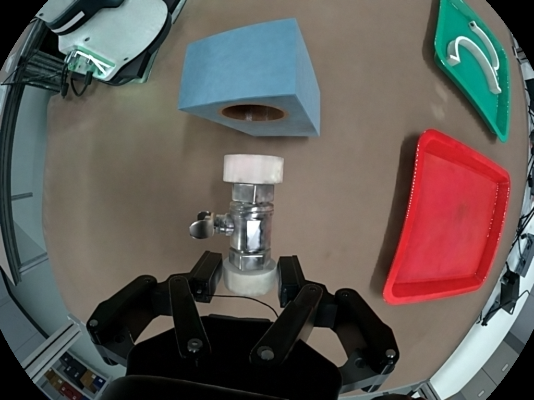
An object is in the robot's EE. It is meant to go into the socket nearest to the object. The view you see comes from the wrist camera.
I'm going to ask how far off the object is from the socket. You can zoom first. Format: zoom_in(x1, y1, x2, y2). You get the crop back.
zoom_in(70, 60, 330, 320)
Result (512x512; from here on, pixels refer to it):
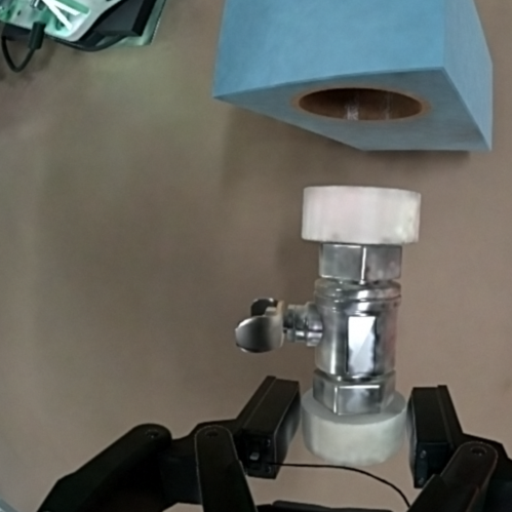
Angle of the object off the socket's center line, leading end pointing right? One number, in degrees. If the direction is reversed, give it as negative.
0.6
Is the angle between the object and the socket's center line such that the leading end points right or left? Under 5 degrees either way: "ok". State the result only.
ok
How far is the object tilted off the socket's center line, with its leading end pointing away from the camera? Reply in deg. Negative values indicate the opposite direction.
1.1
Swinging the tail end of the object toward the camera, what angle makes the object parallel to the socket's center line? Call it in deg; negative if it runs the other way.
-1.1
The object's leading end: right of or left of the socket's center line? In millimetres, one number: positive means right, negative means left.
2
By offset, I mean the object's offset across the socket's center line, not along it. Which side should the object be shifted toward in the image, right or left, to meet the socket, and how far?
Left, 2 mm
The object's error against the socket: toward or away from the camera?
Away
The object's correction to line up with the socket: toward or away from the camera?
Toward
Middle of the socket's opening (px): (360, 106)
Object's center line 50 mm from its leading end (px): (356, 321)
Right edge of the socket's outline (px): (422, 109)
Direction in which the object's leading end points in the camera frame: [0.05, -0.99, -0.14]
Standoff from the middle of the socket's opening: 31 mm
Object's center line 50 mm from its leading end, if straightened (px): (358, 321)
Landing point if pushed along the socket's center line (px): (366, 110)
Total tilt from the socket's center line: 1.2 degrees
